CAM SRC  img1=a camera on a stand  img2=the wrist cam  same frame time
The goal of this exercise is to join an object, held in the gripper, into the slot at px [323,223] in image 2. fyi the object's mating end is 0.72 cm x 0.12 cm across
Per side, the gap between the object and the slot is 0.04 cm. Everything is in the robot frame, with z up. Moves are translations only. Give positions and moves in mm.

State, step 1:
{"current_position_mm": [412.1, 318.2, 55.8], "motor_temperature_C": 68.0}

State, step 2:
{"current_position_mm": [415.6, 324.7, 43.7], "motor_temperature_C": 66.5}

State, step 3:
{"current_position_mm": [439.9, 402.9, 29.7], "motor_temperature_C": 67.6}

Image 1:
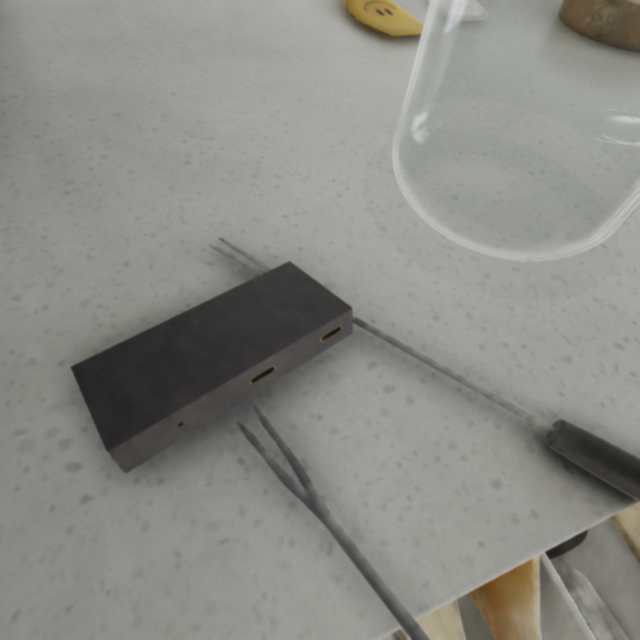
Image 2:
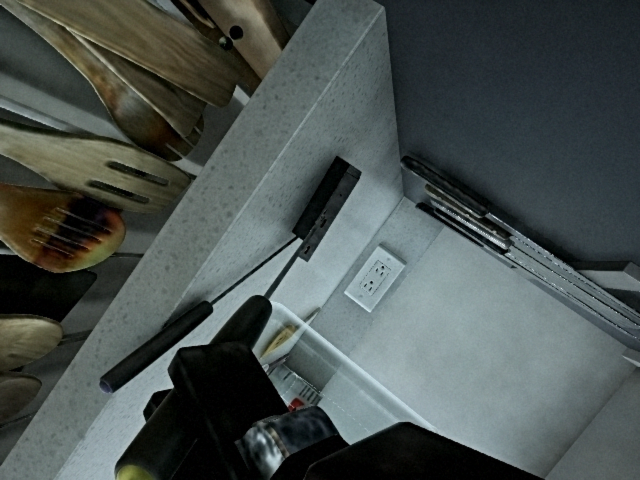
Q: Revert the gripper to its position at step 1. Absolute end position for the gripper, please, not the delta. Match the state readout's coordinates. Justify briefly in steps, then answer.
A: Now at [439.9, 402.9, 29.7]
Move by [-27.8, -84.7, 26.1]
x: 439.9 - 27.8 = 412.1
y: 402.9 - 84.7 = 318.2
z: 29.7 + 26.1 = 55.8
Final answer: [412.1, 318.2, 55.8]
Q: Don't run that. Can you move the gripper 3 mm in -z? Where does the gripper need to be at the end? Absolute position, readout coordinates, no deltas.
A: [439.9, 402.9, 26.7]
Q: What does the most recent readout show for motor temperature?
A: 67.6 C
